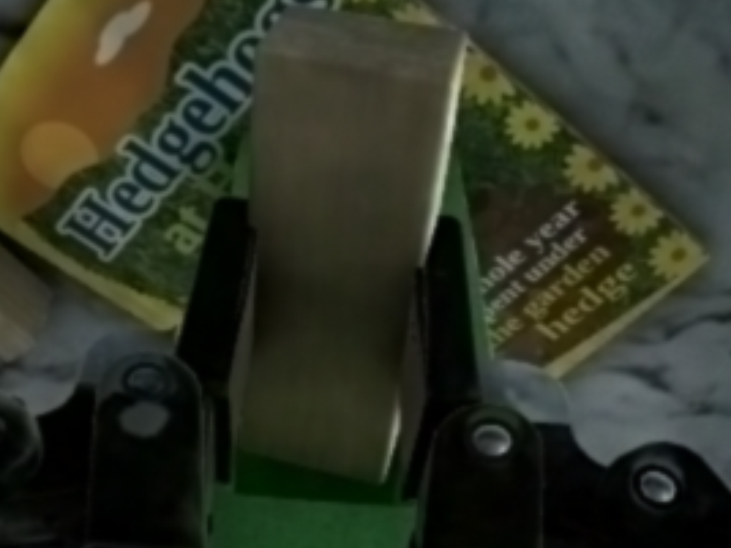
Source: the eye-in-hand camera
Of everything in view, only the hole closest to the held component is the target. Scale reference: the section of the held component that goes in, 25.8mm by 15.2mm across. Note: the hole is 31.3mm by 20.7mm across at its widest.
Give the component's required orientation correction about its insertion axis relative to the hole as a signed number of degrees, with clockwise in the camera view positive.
-13.9°
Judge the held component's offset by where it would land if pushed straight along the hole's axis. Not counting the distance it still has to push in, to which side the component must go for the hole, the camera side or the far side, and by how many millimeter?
To the camera side, 3 mm.
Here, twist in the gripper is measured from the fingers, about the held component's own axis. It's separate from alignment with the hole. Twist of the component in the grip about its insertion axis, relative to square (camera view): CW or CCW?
CW
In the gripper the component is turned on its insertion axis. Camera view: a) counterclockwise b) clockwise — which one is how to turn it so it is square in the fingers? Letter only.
a
